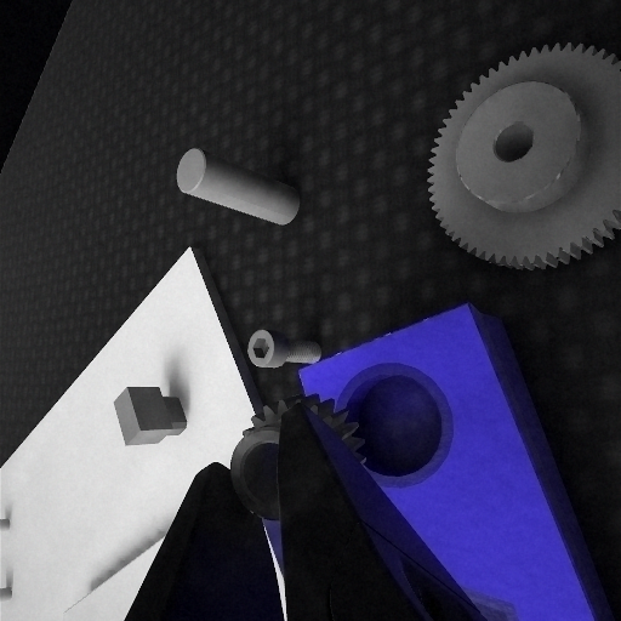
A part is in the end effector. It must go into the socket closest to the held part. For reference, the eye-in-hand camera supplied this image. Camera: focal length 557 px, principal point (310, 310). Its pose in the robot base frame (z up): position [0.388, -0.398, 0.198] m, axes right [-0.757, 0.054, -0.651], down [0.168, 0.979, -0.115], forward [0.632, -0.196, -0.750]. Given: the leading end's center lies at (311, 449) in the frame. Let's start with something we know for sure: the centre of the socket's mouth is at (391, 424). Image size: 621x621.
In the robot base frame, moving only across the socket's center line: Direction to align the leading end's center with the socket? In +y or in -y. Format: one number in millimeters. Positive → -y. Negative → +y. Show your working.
Move down in the image ≈ -1.5 mm, along [-0.14, 0.99, -0.07]
Move away from the camera ≈ -8.1 mm, along [0.95, 0.16, 0.28]
y: -1.5 × 0.99 + -8.1 × 0.16 = -2.8 mm
So: 2.8
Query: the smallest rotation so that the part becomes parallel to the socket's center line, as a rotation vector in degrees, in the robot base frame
[6, 3, 2]
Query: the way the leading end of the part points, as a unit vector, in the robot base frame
[0.34, -0.14, -0.93]
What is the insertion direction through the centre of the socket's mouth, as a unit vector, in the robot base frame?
[0.29, -0.03, -0.96]
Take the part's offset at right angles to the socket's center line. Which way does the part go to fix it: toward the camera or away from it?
Toward the camera, 8.1 mm.
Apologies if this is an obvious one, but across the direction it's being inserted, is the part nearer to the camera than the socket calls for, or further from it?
further
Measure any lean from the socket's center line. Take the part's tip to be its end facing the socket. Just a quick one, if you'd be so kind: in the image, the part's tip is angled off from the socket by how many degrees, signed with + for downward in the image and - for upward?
-7°
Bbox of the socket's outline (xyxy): [343, 373, 442, 476]
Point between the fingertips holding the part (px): (268, 452)
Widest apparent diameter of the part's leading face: 114 px
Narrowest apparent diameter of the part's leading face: 102 px
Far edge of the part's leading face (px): (262, 459)
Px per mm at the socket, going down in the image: 4.1
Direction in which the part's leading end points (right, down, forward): [0.34, 0.03, 0.94]
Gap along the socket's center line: 32.0 mm
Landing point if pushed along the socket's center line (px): (362, 437)
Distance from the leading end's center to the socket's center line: 8.3 mm
